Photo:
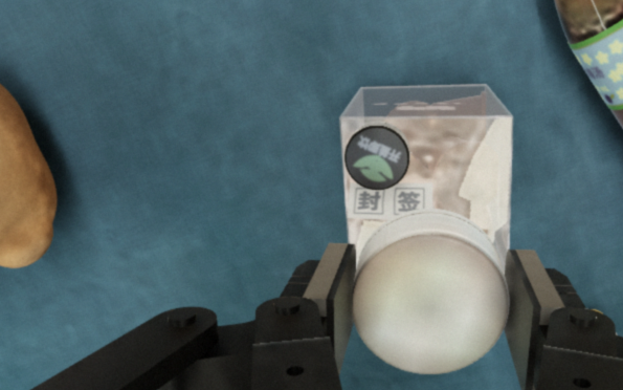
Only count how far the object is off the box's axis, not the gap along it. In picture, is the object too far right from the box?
No
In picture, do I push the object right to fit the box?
Yes
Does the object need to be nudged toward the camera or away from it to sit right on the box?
Away from it
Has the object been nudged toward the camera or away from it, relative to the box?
Toward it
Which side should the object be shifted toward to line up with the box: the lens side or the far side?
the far side
